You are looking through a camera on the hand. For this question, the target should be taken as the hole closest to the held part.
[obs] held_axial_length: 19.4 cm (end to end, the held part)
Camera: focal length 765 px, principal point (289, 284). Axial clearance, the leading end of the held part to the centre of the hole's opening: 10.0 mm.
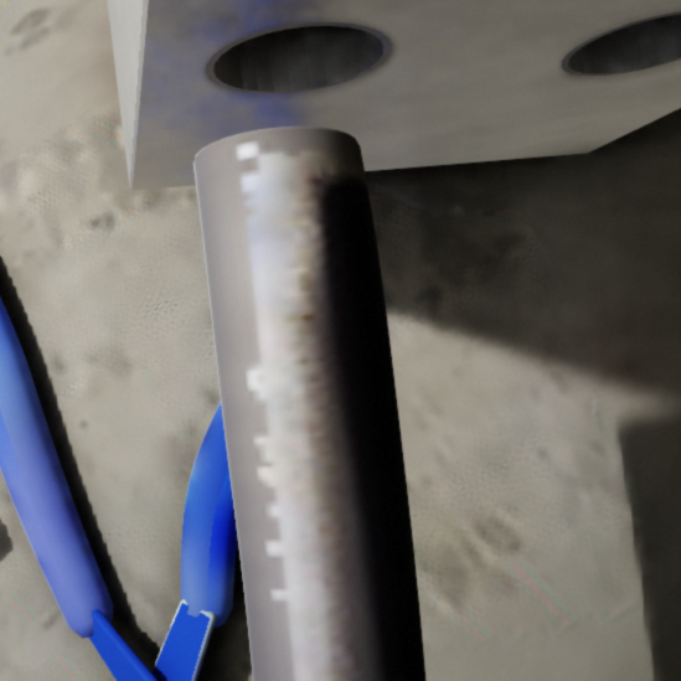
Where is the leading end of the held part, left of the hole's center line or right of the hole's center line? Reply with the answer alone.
left
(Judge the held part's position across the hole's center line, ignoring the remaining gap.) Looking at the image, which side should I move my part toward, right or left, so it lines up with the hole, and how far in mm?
Right, 3.9 mm
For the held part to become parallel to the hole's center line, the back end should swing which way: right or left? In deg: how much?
right, 1 degree
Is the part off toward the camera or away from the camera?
toward the camera
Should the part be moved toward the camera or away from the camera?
away from the camera
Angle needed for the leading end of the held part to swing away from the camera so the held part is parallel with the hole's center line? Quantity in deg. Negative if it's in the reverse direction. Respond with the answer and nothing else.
1
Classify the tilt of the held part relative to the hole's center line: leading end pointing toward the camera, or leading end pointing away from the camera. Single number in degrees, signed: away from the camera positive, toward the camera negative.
-1
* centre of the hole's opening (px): (298, 62)
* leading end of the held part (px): (275, 148)
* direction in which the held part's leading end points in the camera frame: [-0.13, -0.99, 0.08]
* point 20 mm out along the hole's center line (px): (323, 235)
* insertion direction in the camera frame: [-0.14, -0.99, 0.10]
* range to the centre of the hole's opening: 9.0 cm
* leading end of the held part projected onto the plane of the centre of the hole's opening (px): (263, 61)
